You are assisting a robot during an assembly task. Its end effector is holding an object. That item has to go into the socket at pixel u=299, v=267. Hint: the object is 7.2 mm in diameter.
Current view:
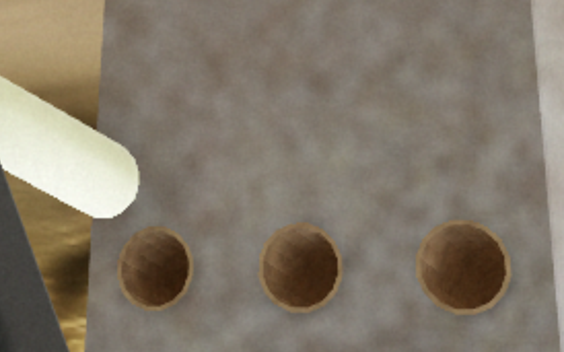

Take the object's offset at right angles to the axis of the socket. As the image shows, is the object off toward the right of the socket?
No

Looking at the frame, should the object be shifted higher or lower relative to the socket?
Lower

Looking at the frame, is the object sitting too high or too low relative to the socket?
Too high

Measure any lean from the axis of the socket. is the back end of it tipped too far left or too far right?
left
